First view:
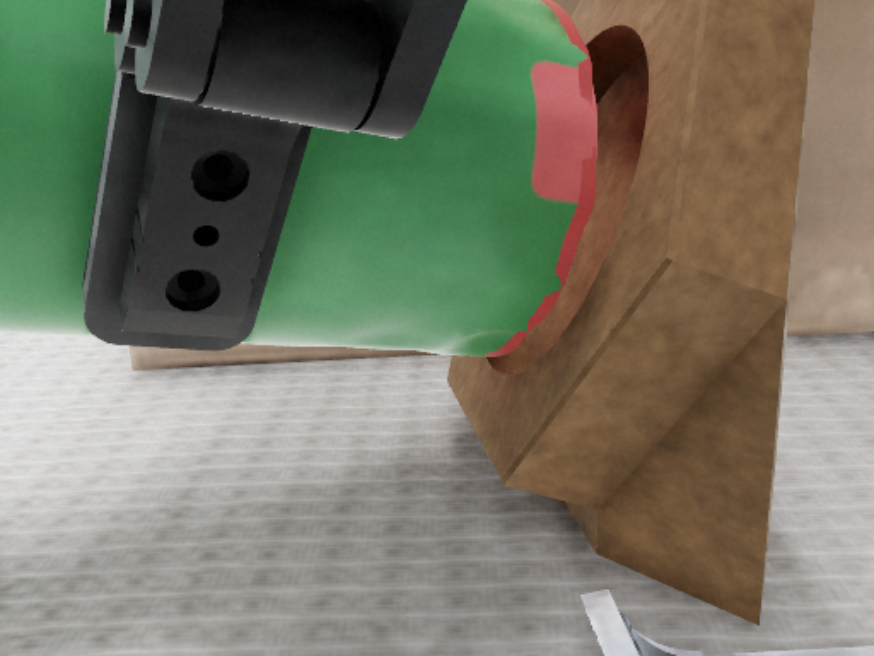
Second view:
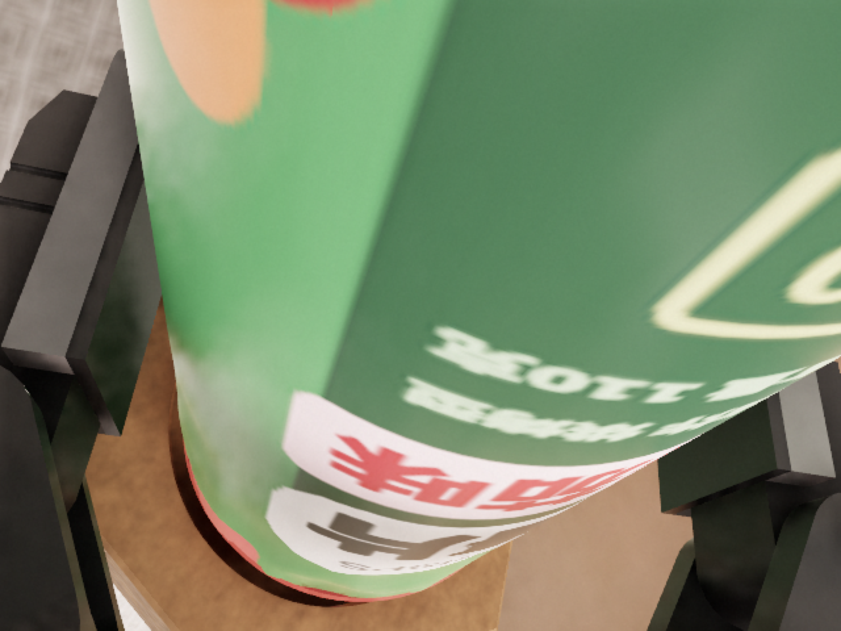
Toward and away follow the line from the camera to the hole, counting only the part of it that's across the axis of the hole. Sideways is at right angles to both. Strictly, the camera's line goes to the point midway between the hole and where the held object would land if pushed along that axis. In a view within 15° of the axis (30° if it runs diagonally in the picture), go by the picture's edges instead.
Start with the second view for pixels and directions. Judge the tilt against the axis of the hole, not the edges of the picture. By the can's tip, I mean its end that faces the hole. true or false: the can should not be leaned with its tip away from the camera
true

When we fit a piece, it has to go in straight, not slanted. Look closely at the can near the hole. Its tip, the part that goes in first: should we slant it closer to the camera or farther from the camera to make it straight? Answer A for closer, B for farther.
A

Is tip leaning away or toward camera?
away

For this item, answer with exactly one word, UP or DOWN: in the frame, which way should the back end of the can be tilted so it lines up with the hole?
DOWN

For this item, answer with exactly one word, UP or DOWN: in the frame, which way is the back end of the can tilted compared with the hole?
UP

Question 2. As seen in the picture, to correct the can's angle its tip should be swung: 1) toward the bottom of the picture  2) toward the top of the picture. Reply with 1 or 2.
2
